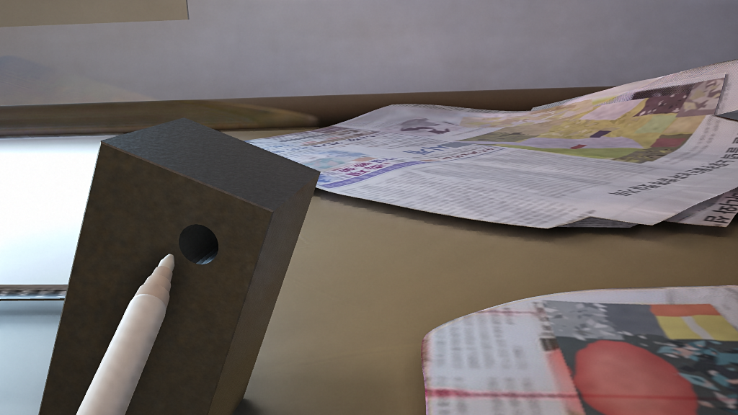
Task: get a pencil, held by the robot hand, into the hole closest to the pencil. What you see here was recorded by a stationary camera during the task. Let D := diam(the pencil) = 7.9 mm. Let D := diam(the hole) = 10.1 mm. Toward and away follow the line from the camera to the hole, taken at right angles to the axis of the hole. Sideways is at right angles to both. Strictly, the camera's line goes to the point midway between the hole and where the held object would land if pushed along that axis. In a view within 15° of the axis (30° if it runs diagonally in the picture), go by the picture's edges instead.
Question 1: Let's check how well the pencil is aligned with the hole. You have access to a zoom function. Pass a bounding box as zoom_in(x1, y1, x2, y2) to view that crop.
zoom_in(60, 180, 240, 360)
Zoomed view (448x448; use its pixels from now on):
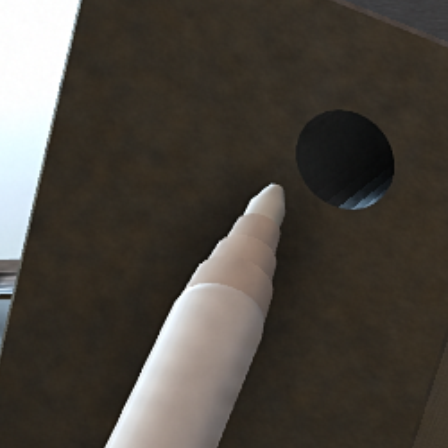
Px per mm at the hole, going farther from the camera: 9.1
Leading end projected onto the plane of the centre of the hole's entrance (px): (288, 179)
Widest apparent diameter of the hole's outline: 106 px
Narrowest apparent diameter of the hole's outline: 92 px
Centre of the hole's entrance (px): (344, 160)
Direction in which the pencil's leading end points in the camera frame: [0.04, -0.59, 0.80]
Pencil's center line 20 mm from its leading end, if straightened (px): (167, 265)
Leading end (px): (276, 188)
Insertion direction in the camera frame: [0.17, -0.26, 0.95]

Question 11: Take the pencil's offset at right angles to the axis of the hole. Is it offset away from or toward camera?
Away
